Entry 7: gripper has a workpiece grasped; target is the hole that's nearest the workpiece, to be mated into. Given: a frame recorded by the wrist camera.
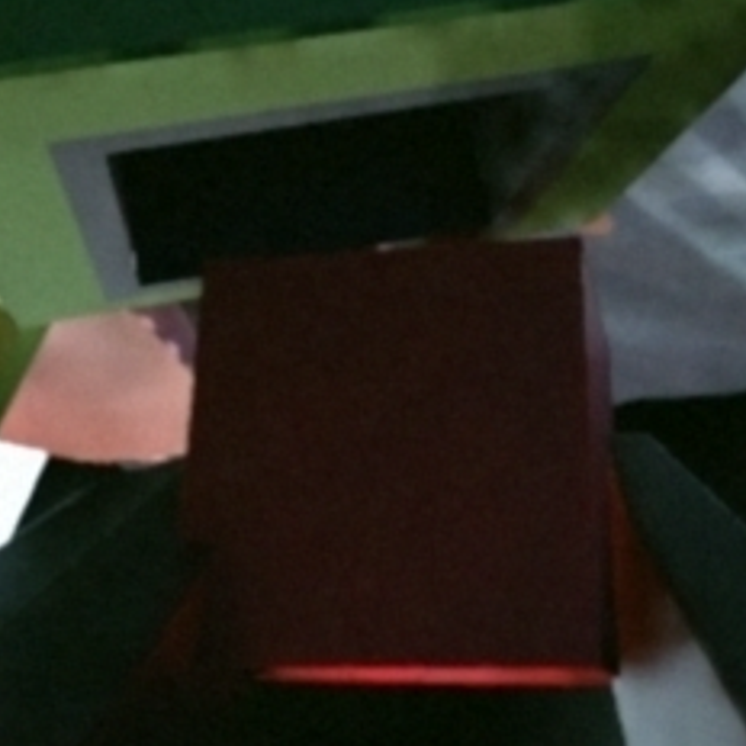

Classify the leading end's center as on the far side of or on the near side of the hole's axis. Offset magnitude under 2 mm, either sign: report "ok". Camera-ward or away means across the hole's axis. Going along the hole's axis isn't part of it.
Far side
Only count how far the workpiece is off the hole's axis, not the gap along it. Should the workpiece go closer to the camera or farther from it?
Closer
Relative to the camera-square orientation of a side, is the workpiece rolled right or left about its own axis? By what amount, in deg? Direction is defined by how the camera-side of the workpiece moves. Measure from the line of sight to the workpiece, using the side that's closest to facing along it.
13° left
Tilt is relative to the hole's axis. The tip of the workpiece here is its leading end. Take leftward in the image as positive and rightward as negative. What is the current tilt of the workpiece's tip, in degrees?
-14°
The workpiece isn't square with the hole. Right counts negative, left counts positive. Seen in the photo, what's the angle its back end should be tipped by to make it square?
-14°
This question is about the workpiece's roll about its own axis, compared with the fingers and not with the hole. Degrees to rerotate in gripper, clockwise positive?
+11°
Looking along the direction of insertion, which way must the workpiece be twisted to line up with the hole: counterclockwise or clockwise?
clockwise
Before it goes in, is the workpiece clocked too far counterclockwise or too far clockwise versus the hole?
counterclockwise
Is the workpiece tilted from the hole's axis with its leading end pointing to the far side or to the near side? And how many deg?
8° to the far side
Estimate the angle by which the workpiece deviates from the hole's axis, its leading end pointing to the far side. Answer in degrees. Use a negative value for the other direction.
8
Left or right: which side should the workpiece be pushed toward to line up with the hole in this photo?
left
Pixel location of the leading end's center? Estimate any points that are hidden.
(427, 309)
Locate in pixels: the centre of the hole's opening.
(340, 196)
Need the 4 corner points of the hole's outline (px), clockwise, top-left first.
(104, 153), (600, 78), (492, 224), (139, 288)
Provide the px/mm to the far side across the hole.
3.9
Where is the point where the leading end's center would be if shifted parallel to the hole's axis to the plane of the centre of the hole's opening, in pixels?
(408, 232)
